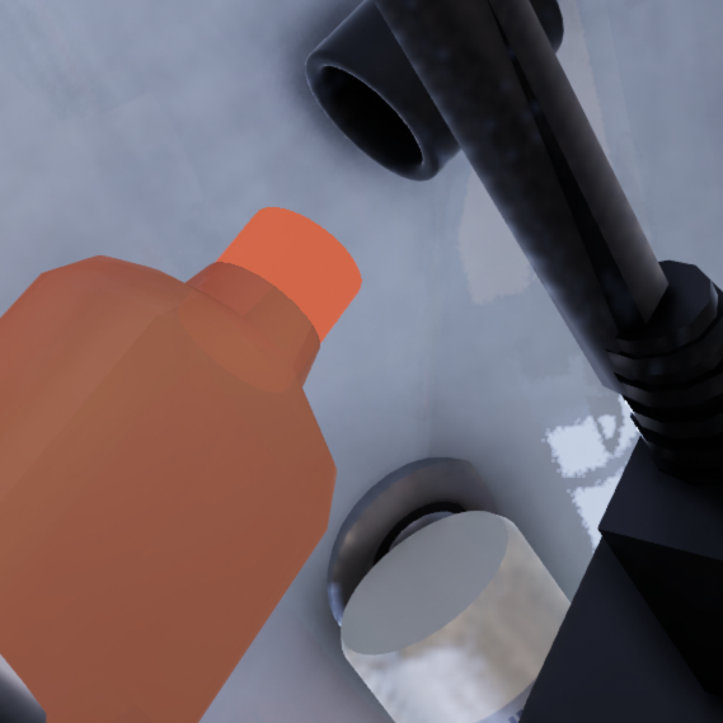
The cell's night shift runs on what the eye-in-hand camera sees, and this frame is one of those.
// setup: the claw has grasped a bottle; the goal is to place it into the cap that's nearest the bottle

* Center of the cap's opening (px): (366, 121)
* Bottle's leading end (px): (306, 252)
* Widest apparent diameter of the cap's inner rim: 139 px
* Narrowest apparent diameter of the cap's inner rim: 48 px
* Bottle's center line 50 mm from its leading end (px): (131, 476)
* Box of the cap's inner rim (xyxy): [315, 67, 420, 171]
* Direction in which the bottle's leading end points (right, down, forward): [0.60, -0.72, 0.35]
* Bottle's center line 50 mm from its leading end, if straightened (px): (107, 454)
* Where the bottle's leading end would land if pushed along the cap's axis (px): (397, 161)
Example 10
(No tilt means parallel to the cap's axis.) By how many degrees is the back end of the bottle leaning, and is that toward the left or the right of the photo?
6°, toward the right.
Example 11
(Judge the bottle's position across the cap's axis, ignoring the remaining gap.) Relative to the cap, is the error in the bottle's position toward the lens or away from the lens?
Away from the lens
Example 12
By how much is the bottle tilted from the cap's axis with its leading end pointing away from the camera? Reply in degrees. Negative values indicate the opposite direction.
16
